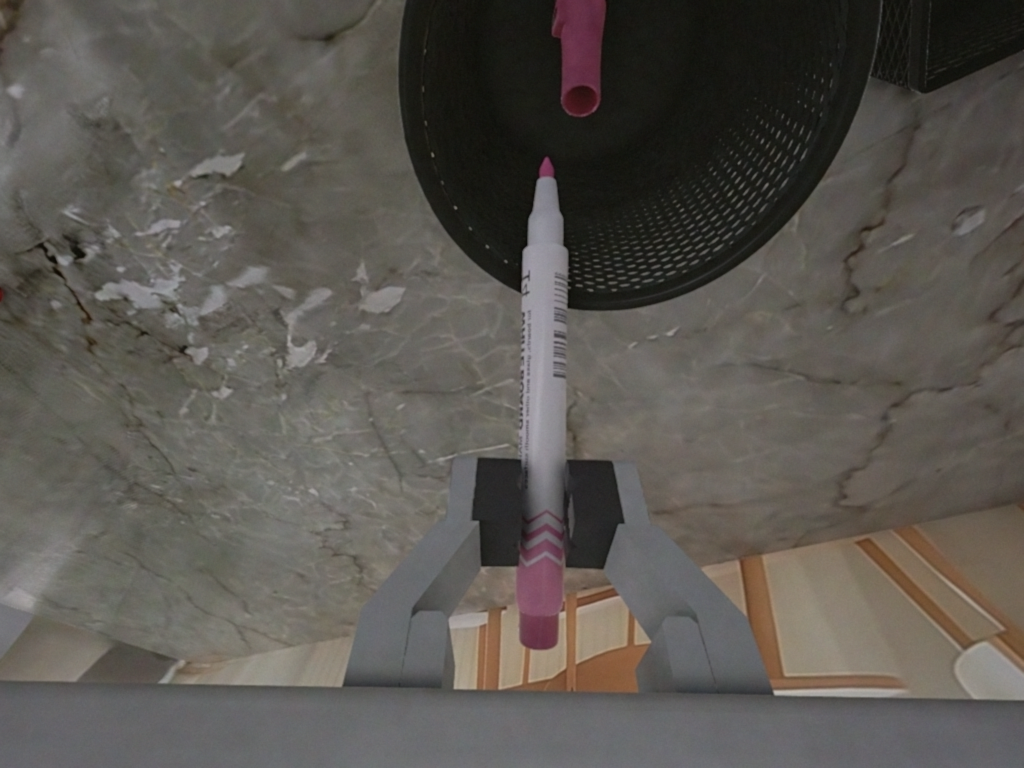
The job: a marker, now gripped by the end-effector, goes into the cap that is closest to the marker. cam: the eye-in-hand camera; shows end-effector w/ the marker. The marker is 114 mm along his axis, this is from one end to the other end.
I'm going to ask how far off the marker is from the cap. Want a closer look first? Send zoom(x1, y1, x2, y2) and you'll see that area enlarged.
zoom(410, 0, 730, 320)
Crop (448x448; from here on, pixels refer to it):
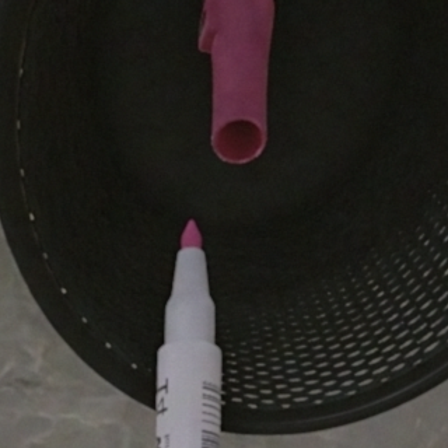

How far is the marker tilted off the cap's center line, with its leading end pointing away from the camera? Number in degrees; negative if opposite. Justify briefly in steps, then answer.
If it were straight, the marker would be seen about 46° from end-on
It's seen about 58° from end-on
Its rear end leans 58 - 46 = 12° away from the camera, so its leading end points towards the camera
Final answer: -12

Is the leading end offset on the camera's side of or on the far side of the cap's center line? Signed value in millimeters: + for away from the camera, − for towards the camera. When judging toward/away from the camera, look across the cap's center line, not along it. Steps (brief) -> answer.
Leading end at [191, 221], cap at [239, 140]
Gap along the axis ≈ 27.6 mm
Pushed straight in, it lands at [196, 105]
Its miss has a component of 37.1 px towards the camera
Scale that way ≈ 4.68 px/mm
Offset = 37.1 / 4.68 = 7.9 mm
Final answer: -7.9

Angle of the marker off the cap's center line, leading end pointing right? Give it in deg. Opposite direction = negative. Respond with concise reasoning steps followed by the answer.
Leading end at [191, 221]
30 mm back along its center line: [188, 385]
If it were straight, that would be at [185, 369]
The difference has a component of 2.6 px right
At about 5.97 px/mm, that's 2.6 / 5.97 = 0.4 mm
Its rear end leans asin(0.4 / 30) = 1° that way, so its leading end points left
Final answer: -1

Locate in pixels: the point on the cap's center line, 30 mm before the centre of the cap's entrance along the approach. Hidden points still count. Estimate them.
[237, 263]

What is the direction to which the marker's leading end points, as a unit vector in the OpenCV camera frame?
[0.02, -0.99, 0.11]

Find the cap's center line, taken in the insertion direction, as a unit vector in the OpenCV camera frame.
[0.06, -0.95, 0.30]

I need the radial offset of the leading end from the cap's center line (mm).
11.6 mm
